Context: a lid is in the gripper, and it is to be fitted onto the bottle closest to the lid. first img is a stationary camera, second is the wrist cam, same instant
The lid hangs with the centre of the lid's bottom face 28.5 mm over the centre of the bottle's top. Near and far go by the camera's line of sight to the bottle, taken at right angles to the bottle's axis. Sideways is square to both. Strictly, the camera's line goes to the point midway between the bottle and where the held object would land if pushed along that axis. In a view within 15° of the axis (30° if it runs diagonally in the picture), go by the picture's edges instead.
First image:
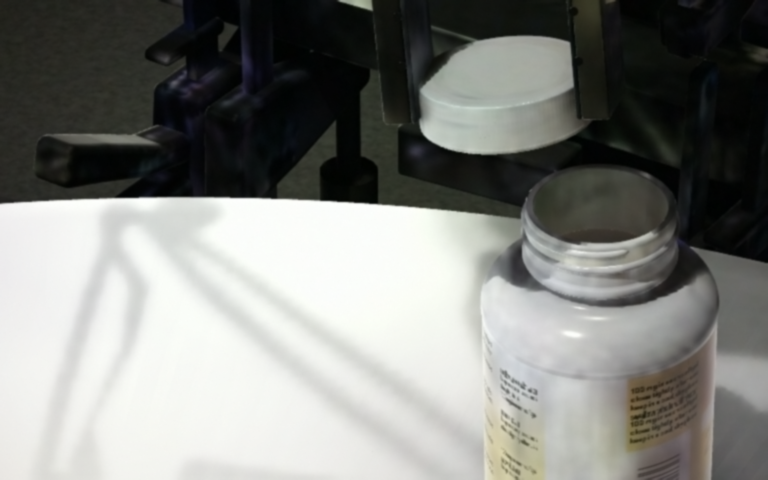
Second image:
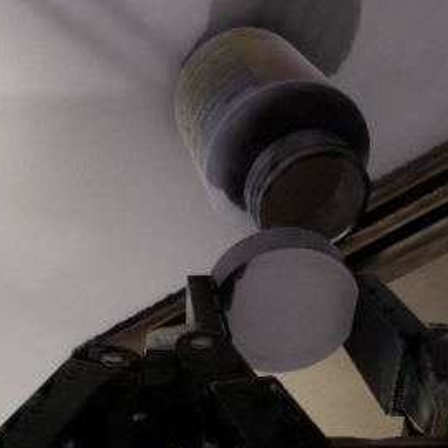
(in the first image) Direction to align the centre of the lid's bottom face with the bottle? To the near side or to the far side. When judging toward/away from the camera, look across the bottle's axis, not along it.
far side
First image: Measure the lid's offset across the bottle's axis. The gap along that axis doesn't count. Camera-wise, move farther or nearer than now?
Farther
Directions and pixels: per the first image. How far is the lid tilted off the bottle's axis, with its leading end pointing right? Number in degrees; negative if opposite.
5
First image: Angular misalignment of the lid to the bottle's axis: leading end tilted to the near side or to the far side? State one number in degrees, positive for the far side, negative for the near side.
-8
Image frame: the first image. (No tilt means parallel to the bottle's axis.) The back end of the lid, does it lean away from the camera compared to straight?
Yes
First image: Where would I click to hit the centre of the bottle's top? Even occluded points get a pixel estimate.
[600, 204]
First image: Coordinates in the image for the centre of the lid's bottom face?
[508, 115]
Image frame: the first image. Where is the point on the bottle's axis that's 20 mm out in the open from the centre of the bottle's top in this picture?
[601, 131]
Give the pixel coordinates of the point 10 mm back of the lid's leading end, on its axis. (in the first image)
[504, 75]
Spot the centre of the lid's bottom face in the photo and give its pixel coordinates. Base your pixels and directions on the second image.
[276, 292]
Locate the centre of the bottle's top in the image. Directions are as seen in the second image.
[314, 204]
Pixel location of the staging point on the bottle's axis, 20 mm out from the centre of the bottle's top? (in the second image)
[339, 239]
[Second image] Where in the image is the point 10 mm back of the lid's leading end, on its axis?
[283, 312]
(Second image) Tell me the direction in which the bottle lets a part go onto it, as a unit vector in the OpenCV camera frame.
[-0.13, -0.62, 0.77]
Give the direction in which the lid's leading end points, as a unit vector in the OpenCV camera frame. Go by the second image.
[-0.01, -0.53, 0.85]
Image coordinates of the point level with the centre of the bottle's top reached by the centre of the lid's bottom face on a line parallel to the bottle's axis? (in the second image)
[249, 237]
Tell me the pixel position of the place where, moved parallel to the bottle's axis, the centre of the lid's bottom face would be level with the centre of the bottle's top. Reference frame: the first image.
[510, 221]
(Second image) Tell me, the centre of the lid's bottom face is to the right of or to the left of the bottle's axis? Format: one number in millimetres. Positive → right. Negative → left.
-21.8
